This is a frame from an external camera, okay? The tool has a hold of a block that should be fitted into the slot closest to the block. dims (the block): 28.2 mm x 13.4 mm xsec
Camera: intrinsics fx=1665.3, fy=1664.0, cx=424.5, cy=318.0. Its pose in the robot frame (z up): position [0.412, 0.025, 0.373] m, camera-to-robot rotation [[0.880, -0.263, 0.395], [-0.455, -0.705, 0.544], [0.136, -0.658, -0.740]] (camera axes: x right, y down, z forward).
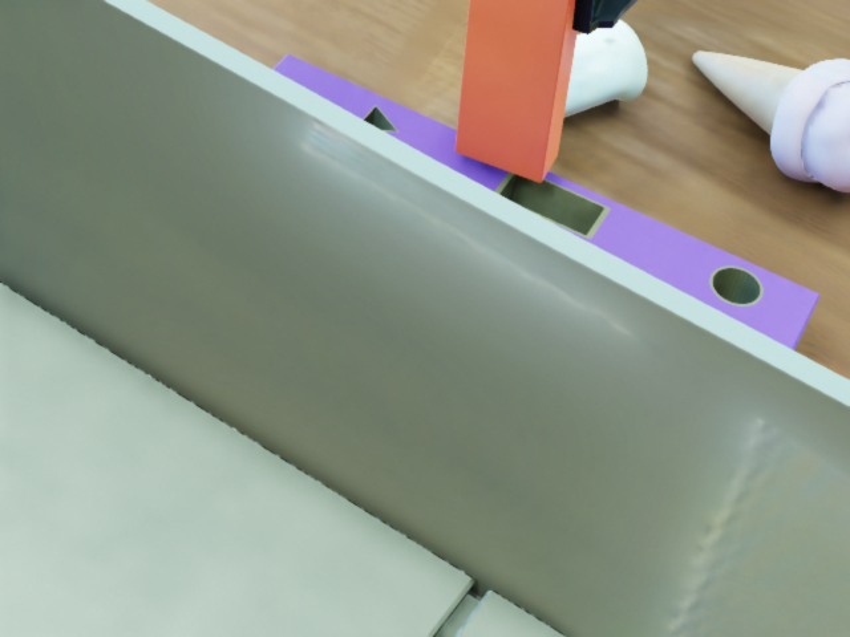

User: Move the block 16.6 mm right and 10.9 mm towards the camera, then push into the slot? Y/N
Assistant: No. Tilt the block's back end 4 degrees right and 3 degrees away from the camera, pivoting on its leading end. Turn it 3 degrees clockwise, as seen from its back end. Then make that move, and slide it straight in.
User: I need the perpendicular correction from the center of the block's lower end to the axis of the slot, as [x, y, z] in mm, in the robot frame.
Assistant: [5.9, -19.0, 0.0]
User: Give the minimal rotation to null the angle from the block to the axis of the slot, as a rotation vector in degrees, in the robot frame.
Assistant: [0, 5, 0]
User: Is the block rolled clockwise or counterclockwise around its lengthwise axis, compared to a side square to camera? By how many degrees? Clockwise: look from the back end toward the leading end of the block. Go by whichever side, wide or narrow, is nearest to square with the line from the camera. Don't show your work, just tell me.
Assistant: 18 degrees clockwise
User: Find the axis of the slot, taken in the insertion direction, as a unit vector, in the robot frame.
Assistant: [0.00, 0.00, -1.00]
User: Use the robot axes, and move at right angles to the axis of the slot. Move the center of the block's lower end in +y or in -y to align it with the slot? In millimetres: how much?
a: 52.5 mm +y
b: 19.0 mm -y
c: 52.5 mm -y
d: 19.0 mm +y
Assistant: b
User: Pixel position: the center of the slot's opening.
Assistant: (551, 201)
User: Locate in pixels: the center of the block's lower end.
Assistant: (506, 154)
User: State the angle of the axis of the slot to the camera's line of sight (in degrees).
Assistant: 47
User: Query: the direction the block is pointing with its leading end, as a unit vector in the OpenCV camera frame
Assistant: [-0.05, 0.64, 0.77]
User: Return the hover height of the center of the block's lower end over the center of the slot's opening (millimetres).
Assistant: 4.1
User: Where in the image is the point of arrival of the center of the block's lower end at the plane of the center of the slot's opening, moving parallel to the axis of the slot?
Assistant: (503, 164)
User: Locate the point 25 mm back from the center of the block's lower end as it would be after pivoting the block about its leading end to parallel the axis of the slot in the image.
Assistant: (520, 91)
